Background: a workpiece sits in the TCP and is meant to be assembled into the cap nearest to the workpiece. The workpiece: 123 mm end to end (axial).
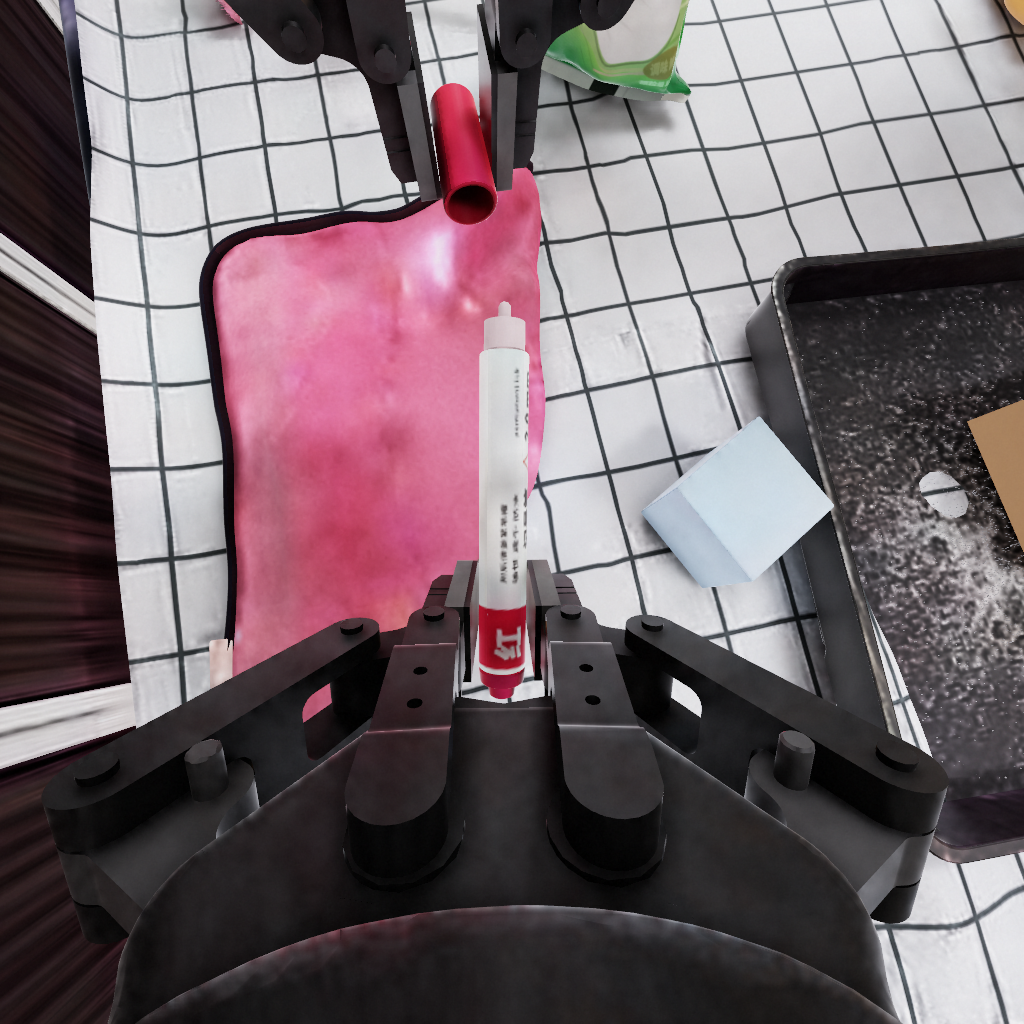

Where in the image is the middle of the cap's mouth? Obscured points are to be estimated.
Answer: [471, 204]
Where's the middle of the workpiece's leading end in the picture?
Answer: [504, 301]
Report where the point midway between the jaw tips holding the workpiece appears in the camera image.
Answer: [502, 596]
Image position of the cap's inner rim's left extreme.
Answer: [448, 210]
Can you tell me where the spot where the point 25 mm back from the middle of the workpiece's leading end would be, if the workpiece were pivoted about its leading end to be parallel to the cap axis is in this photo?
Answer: [519, 378]
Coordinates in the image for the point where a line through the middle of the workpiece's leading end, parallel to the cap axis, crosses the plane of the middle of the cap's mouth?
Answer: [488, 215]
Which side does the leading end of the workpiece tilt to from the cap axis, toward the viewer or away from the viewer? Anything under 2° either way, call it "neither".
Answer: toward
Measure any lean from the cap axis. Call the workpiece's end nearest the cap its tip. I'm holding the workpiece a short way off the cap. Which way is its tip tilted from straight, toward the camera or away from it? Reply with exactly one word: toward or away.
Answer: toward
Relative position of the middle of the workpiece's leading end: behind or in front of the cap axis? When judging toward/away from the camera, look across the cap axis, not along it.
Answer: behind
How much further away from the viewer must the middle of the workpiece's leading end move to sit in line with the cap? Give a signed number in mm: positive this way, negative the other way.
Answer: -5.4
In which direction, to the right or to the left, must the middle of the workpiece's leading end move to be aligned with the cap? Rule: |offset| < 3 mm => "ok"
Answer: left
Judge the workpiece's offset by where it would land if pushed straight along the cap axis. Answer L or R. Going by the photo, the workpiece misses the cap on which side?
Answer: R
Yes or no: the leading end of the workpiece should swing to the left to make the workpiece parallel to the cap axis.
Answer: yes
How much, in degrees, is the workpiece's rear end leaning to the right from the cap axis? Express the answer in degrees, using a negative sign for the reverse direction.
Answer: -12
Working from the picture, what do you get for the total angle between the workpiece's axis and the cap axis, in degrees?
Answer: 19°
